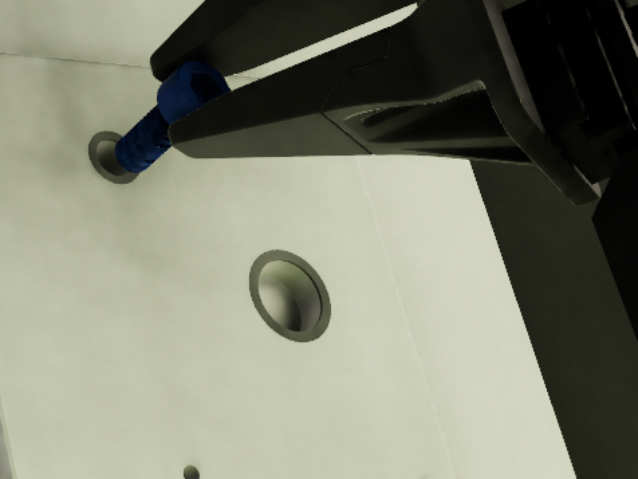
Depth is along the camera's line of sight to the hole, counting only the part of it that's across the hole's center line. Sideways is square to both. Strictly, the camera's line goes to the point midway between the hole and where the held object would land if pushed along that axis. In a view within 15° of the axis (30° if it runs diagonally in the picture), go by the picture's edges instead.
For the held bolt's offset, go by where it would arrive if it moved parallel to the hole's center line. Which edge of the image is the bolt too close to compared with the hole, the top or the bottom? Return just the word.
bottom
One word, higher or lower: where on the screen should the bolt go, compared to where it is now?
higher
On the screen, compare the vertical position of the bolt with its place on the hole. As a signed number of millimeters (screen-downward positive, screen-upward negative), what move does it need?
-2 mm
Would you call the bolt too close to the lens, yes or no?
Yes
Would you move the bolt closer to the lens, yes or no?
No
